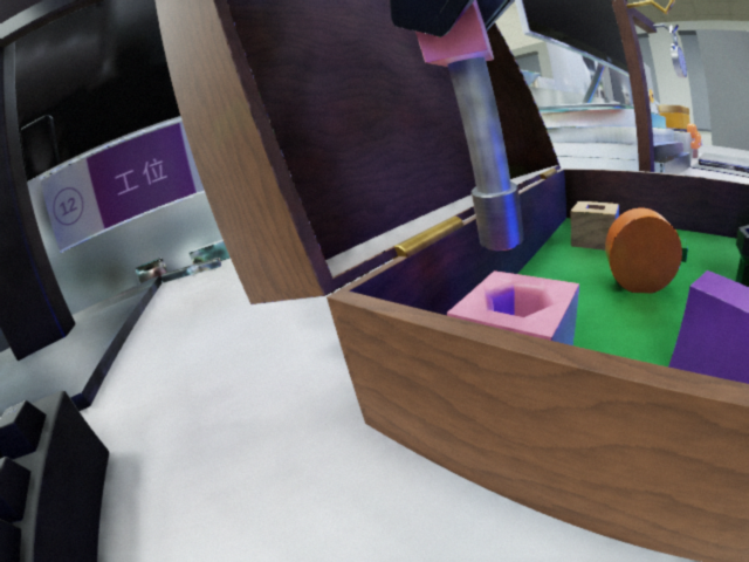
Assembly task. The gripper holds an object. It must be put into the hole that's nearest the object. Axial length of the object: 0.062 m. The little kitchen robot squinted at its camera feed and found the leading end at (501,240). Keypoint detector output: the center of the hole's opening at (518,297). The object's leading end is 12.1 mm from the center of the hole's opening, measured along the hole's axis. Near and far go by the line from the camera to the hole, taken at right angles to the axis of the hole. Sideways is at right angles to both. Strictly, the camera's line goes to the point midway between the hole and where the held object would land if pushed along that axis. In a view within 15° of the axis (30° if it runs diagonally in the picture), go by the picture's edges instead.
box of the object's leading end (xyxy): [480, 230, 523, 251]
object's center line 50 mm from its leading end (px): (458,35)
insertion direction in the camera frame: [0.20, 0.91, 0.38]
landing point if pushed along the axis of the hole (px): (504,283)
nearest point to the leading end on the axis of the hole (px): (517,250)
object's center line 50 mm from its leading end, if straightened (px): (471,40)
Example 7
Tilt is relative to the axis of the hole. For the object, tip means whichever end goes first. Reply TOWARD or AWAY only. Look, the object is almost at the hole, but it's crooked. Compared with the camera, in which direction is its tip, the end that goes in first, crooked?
AWAY
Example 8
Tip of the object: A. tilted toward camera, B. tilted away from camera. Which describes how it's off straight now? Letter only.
B
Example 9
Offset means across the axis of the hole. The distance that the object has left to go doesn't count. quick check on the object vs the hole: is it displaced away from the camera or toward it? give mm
away from the camera, 7.9 mm
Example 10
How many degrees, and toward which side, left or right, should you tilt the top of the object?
3 degrees, right
